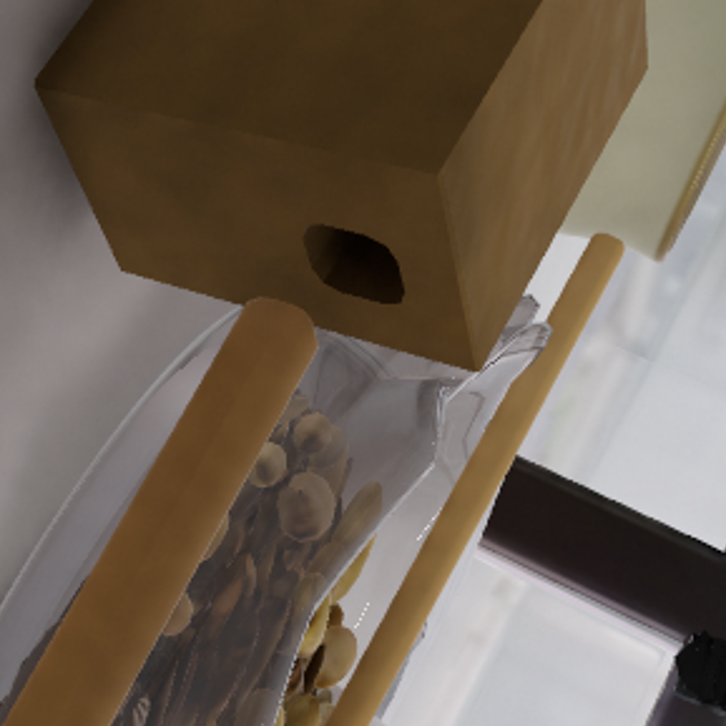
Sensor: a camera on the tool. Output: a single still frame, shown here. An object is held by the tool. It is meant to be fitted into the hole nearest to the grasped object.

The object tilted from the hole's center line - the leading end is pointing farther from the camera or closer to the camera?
closer

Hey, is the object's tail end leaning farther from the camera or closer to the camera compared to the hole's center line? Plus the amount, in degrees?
2° farther

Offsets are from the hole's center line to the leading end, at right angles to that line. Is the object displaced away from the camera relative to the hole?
No

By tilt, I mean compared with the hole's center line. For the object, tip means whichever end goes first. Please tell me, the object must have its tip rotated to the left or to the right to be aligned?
To the right.

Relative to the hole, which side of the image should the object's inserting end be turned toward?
Right

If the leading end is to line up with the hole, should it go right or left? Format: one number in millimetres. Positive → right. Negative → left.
2.7

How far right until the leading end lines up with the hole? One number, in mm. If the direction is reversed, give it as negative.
2.7

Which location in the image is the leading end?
(286, 318)

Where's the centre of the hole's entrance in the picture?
(353, 264)

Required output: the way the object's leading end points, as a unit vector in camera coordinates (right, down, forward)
[0.48, -0.82, 0.31]

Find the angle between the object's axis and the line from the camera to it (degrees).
64

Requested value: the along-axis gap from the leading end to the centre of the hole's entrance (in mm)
9.6

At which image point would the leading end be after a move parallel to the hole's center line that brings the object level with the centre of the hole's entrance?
(334, 241)

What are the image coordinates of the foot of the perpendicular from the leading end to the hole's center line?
(306, 341)

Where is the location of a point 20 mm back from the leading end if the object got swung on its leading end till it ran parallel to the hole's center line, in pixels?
(180, 489)
